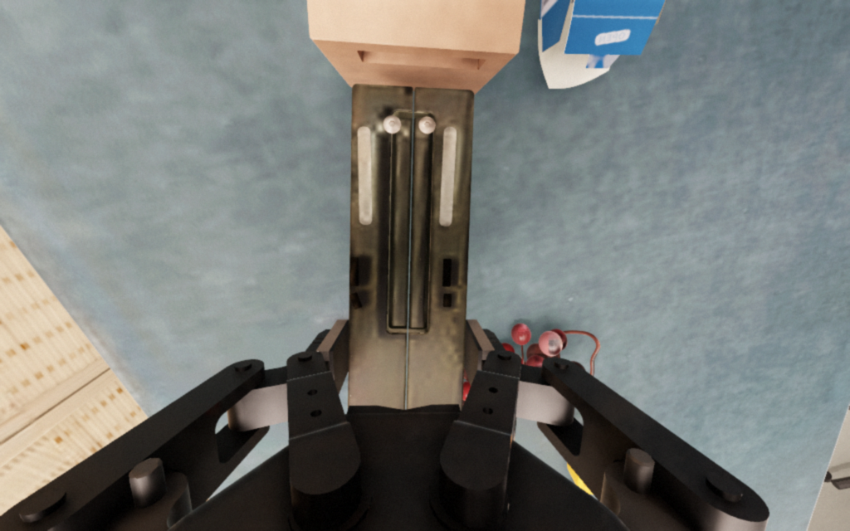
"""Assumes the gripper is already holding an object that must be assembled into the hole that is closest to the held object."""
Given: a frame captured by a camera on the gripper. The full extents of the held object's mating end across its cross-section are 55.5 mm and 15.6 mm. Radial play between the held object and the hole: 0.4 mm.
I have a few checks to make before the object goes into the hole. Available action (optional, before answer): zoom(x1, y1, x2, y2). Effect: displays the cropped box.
zoom(100, 1, 630, 531)
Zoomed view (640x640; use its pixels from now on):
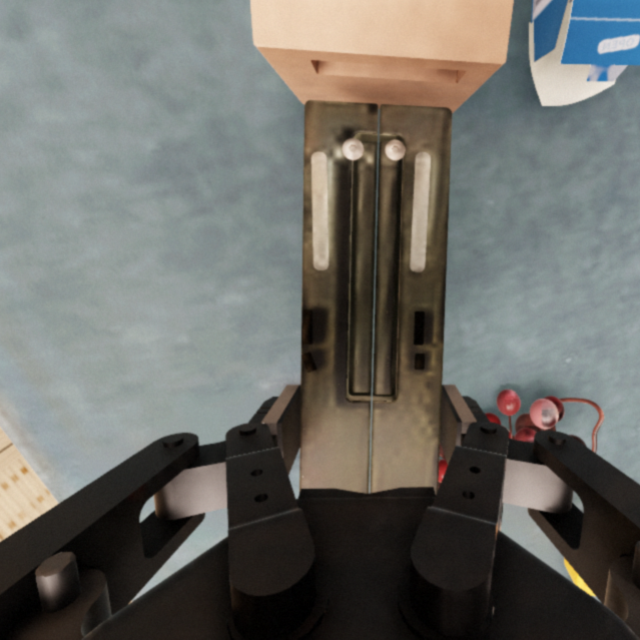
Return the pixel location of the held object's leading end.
(379, 113)
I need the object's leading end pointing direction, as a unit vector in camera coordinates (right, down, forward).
[0.03, -1.00, -0.06]
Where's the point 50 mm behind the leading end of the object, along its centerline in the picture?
(375, 241)
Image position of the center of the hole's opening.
(388, 72)
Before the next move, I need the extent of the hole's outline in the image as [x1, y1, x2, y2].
[310, 59, 467, 83]
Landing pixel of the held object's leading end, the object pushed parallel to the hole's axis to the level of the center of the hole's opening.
(380, 72)
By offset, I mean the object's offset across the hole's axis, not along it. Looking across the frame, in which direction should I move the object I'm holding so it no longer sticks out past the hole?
To the right.
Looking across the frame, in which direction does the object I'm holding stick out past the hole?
To the left.
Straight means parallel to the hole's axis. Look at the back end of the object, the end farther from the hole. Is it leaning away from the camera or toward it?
Toward it
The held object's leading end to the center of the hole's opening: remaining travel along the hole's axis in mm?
13.8 mm
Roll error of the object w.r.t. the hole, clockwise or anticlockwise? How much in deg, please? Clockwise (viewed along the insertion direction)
Anticlockwise, 1°
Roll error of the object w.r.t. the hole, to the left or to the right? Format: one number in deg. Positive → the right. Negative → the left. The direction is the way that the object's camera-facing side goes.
-1
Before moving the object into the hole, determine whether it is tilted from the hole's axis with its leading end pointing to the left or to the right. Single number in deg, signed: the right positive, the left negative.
0
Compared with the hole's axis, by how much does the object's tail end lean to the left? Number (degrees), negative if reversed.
0
